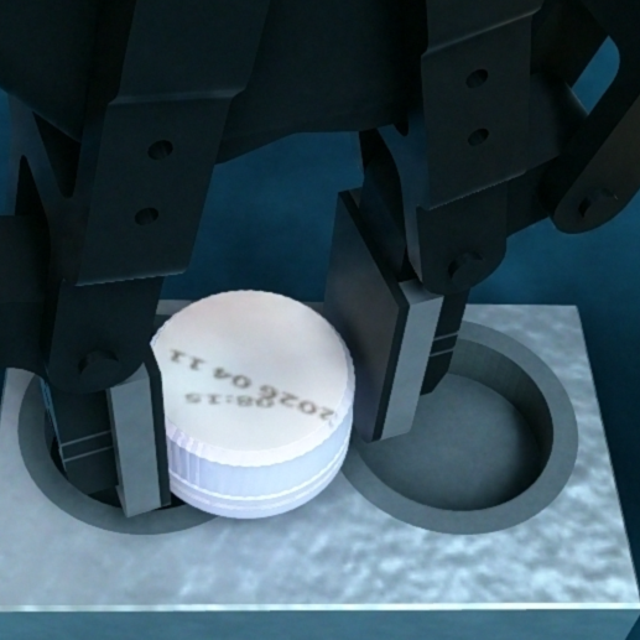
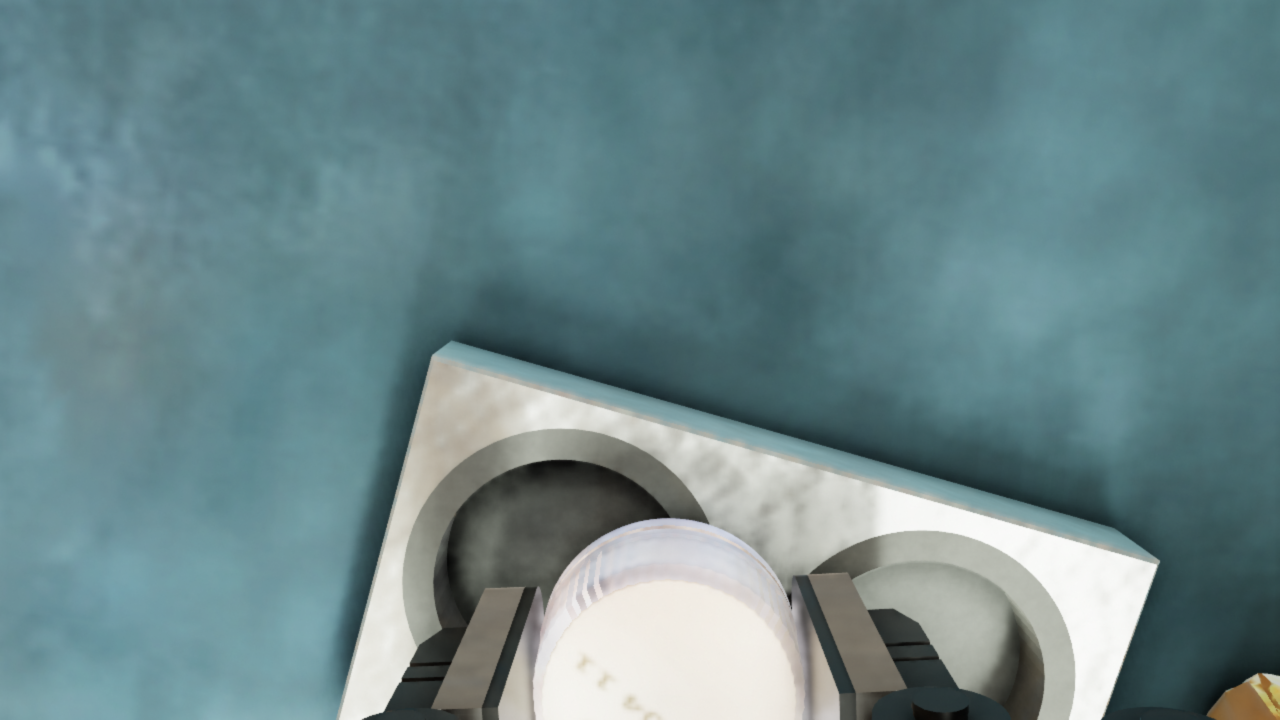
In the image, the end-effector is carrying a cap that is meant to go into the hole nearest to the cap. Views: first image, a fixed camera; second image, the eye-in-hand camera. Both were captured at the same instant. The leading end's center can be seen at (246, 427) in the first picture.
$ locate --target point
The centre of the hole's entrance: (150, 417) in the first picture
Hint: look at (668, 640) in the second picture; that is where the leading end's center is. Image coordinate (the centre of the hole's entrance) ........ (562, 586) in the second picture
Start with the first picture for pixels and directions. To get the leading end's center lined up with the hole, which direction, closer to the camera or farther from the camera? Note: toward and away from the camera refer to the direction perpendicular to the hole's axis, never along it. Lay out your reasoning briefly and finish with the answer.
The first picture: leading end at (246, 427), hole at (150, 417)
The second picture: leading end at (668, 640), hole at (562, 586)
Let g be the gap along the axis, d the offset away from the first picture's camera, and s the offset to the right in the first picture
s ≈ 15.2 mm
In the first picture it looks -2.7 mm out along the axis: 0.56 g + 0.83 d - 0.06 s = -2.7
In the second picture it looks 3.9 mm out along the axis: 0.33 g - 0.94 d + 0.03 s = 3.9
Solving: g = 1.5 mm, d = -3.1 mm
Answer: Farther

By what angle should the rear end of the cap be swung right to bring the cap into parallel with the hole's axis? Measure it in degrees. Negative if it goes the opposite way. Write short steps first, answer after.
Leading end at (246, 427)
10 mm back along its center line: (247, 391)
If it were straight, that would be at (248, 391)
The difference has a component of 0.4 px left
At about 6.55 px/mm, that's 0.4 / 6.55 = 0.1 mm
Its rear end leans asin(0.1 / 10) = 1° that way, so its leading end points right
Answer: 1

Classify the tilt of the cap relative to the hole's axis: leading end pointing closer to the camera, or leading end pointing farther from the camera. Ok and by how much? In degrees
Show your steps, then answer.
Leading end at (246, 427)
10 mm back along its center line: (247, 391)
If it were straight, that would be at (248, 391)
The difference has a component of 0.2 px closer to the camera
At about 5.39 px/mm, that's 0.2 / 5.39 = 0.0 mm
Its rear end leans asin(0.0 / 10) = 0° that way
Answer: 0°

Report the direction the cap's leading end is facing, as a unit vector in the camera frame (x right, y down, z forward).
[-0.06, 0.64, 0.77]

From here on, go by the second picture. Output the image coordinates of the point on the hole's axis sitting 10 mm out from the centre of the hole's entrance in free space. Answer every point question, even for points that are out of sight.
(556, 613)

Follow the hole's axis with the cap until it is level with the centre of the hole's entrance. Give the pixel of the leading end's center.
(668, 636)

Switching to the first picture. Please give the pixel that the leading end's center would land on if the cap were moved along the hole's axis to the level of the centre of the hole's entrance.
(246, 432)
